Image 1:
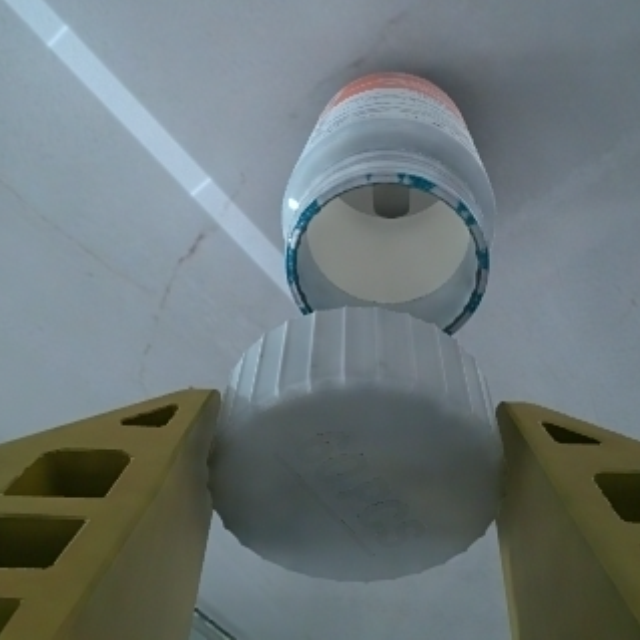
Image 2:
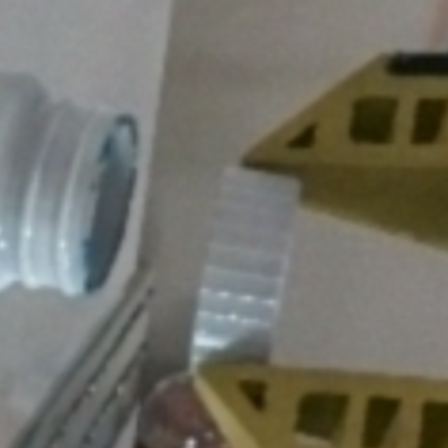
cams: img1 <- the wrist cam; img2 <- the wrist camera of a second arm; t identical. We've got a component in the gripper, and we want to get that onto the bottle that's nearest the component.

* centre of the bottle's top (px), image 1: (386, 271)
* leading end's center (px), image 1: (356, 413)
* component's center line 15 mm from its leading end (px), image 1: (356, 493)
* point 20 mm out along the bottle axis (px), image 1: (384, 334)
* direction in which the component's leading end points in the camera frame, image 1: [0.01, -0.49, 0.87]
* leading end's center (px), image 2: (208, 268)
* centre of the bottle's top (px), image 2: (113, 204)
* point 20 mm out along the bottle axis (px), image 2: (217, 224)
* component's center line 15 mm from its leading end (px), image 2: (282, 280)
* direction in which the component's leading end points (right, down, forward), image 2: [-0.97, -0.17, -0.16]
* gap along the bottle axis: 18.0 mm
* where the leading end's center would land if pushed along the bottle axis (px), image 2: (118, 251)
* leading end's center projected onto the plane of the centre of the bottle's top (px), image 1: (362, 348)
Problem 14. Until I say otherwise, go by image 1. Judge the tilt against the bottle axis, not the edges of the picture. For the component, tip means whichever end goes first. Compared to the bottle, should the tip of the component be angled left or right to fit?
Right.
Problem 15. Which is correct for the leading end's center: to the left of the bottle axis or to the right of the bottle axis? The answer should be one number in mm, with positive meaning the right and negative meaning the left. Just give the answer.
-3.3
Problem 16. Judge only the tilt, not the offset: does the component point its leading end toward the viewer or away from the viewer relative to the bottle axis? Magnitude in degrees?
toward, 5°
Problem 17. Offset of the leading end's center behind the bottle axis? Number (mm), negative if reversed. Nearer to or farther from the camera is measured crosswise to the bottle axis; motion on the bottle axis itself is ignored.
16.4
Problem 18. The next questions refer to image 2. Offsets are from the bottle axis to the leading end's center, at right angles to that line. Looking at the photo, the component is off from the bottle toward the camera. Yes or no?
No
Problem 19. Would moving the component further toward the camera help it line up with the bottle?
Yes
